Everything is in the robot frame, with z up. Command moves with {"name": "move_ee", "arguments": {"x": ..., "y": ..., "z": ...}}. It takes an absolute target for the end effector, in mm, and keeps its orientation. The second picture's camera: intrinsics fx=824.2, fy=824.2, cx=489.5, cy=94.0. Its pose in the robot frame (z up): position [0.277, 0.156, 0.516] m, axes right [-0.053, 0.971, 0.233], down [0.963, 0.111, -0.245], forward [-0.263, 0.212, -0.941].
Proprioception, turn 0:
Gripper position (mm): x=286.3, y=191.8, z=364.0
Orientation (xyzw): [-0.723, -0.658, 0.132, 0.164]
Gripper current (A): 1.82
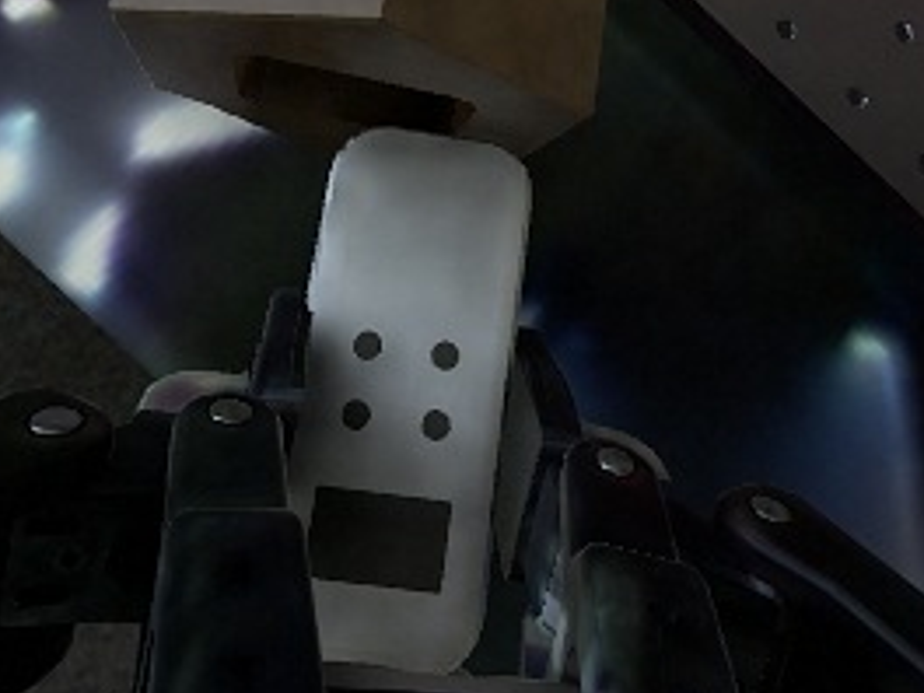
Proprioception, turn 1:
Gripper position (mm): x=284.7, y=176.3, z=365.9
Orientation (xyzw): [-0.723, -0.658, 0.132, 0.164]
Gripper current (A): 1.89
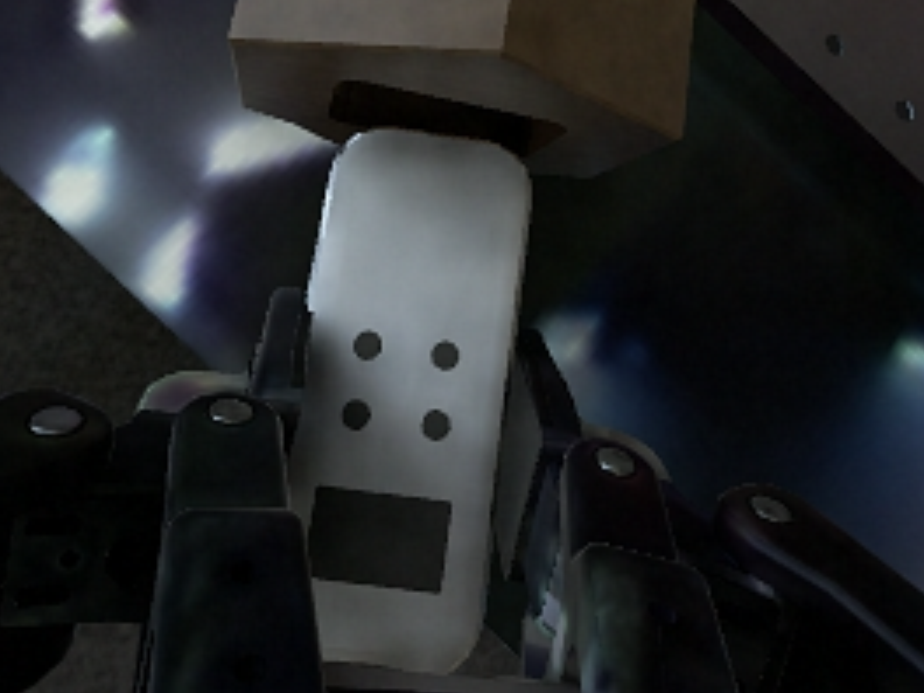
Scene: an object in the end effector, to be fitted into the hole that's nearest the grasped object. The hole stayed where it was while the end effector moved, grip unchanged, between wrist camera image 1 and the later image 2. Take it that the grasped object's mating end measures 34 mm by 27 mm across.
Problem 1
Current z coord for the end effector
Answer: 365.9

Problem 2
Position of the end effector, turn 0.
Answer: x=286.3, y=191.8, z=364.0
